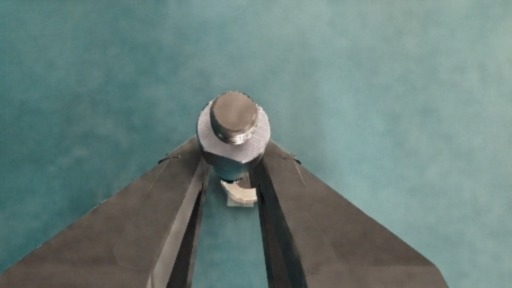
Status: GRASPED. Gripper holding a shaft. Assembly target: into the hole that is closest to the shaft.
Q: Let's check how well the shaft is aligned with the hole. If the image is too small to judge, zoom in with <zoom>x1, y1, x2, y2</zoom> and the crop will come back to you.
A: <zoom>160, 100, 290, 230</zoom>
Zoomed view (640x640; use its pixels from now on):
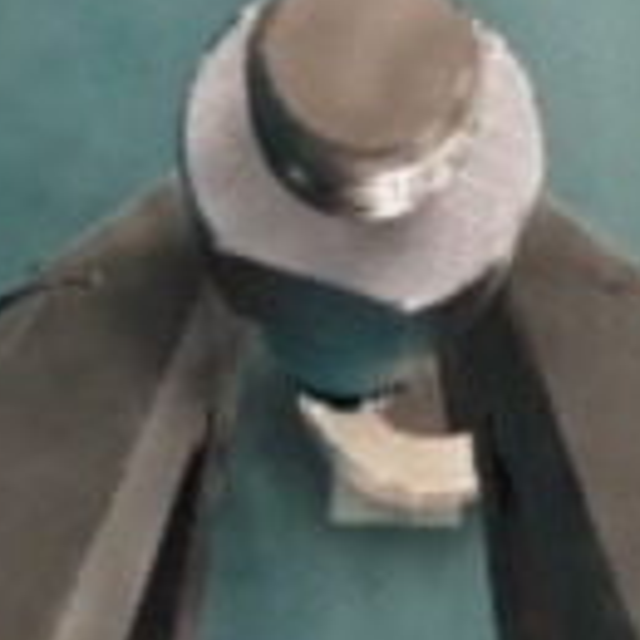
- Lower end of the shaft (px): (351,352)
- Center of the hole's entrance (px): (434,356)
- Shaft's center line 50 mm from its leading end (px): (361,170)
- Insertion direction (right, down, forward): [-0.09, 0.33, 0.94]
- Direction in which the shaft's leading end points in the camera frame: [-0.08, 0.29, 0.95]
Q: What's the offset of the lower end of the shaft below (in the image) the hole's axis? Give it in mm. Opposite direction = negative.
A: +2
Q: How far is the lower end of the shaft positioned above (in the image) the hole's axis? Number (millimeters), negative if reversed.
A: -2
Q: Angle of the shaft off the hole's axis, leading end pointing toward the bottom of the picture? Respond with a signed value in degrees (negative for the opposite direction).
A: -2
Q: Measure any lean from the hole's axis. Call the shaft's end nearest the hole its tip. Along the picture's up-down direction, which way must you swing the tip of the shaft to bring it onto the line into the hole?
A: Downward
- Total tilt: 2 degrees
